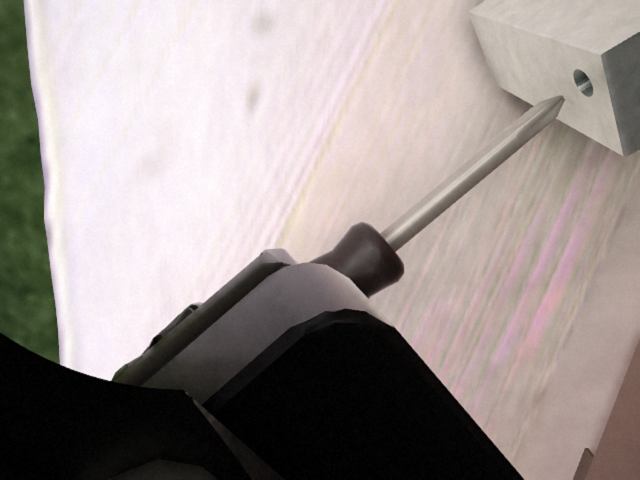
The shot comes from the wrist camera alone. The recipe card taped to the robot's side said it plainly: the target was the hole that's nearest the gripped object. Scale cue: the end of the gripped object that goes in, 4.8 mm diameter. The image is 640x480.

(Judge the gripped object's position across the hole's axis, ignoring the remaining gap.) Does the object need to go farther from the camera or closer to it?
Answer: Closer to the camera, by 5.4 mm.

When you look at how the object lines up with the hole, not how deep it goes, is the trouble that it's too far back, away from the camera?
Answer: Yes

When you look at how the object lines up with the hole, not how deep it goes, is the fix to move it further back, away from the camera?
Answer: No

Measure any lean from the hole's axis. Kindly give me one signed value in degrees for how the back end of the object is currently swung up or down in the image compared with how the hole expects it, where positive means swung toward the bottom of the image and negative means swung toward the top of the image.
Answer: +10°

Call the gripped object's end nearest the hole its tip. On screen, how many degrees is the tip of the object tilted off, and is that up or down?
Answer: 10°, up

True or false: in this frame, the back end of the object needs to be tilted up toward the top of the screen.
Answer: True

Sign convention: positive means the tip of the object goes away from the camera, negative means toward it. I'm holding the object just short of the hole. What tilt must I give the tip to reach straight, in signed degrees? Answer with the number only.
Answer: -8

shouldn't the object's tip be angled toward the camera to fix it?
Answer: yes
